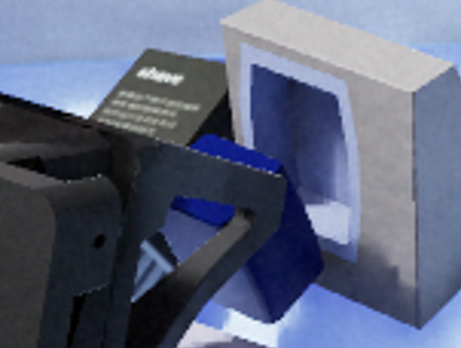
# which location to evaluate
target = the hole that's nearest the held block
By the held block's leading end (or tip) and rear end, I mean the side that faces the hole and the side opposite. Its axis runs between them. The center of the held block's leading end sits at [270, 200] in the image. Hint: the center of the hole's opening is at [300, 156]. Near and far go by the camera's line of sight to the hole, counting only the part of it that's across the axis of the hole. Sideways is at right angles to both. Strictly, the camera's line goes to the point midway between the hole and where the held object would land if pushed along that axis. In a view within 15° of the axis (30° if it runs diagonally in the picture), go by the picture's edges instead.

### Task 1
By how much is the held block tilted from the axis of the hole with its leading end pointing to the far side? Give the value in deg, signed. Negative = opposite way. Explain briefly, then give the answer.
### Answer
If it were straight, the held block would be seen about 58° from end-on
It's seen about 69° from end-on
Its rear end leans 69 - 58 = 11° to the far side, so its leading end points to the near side
Answer: -11
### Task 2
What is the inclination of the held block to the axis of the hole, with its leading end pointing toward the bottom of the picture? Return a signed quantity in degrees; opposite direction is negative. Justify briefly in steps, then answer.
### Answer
Leading end at [270, 200]
10 mm back along its center line: [245, 227]
If it were straight, that would be at [242, 219]
The difference has a component of 7.7 px toward the bottom of the picture
At about 3.58 px/mm, that's 7.7 / 3.58 = 2.2 mm
Its rear end leans asin(2.2 / 10) = 13° that way, so its leading end points toward the top of the picture
Answer: -13
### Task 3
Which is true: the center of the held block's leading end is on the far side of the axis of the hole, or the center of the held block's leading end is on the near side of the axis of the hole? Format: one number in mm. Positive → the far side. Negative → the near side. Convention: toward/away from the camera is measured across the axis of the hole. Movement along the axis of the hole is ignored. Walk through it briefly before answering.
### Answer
Leading end at [270, 200], hole at [300, 156]
Gap along the axis ≈ 9.4 mm
Pushed straight in, it lands at [295, 183]
Its miss has a component of 20.4 px to the far side
Scale that way ≈ 2.11 px/mm
Offset = 20.4 / 2.11 = 9.7 mm
Answer: +9.7
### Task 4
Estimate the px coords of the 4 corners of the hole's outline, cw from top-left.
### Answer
[244, 60], [344, 97], [353, 248], [260, 209]
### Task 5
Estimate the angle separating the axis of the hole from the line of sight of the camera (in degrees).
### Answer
55
